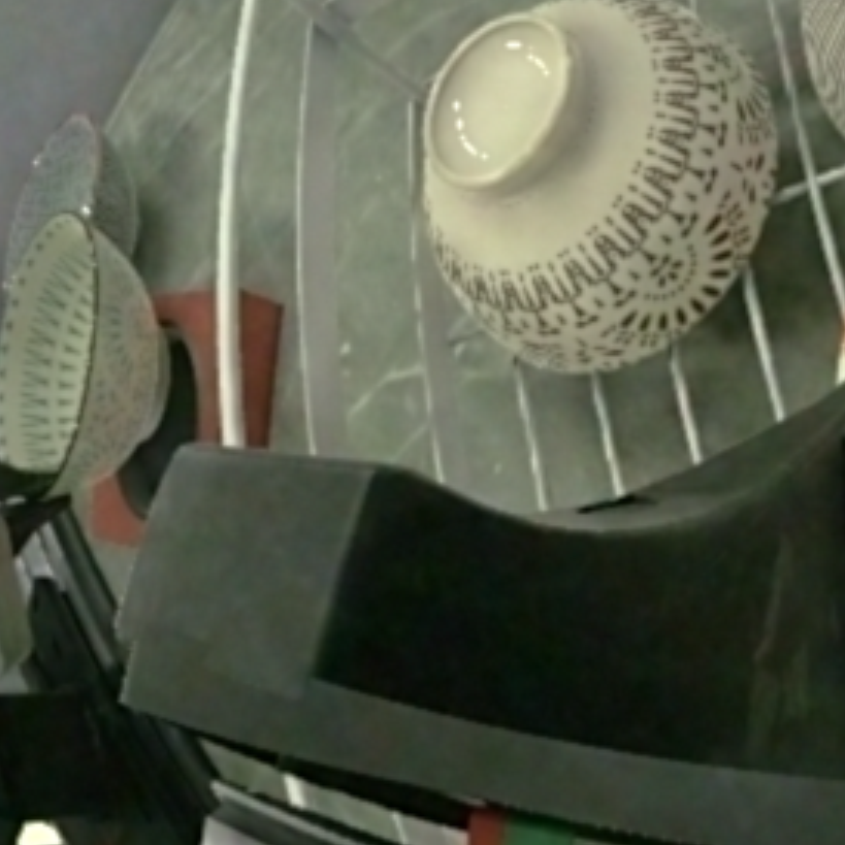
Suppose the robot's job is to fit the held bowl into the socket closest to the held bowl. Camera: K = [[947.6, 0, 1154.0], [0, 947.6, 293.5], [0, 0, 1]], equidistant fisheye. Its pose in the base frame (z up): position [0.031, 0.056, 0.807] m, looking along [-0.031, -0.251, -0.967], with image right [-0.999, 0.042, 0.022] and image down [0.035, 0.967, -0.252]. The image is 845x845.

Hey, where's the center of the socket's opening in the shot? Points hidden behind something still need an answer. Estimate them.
(153, 420)
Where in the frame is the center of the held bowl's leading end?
(143, 381)
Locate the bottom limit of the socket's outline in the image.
(144, 512)
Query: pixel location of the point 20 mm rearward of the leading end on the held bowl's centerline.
(110, 372)
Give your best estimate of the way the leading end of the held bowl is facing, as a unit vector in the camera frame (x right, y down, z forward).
[-0.02, 0.24, 0.97]
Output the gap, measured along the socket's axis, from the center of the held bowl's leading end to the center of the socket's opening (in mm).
1.2
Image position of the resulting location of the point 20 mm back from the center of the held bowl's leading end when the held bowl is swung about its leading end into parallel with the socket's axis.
(110, 372)
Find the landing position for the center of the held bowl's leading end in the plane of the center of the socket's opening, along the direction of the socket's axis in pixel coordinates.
(144, 382)
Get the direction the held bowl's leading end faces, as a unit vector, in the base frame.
[0.00, -0.01, -1.00]
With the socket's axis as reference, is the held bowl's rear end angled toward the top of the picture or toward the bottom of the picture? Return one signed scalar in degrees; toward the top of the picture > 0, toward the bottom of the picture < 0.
-0.4
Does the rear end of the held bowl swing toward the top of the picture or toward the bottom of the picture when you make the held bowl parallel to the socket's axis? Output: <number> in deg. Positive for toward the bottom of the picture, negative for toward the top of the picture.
-0.4
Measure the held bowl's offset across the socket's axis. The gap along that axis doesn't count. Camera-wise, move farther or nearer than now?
Nearer
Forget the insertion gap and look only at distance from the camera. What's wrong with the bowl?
Too far from the camera.
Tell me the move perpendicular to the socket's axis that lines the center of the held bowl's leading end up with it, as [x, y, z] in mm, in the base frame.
[-12.5, 16.4, 0.0]
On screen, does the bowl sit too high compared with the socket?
Yes
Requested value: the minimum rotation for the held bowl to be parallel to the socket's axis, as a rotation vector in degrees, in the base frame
[0, 0, 0]
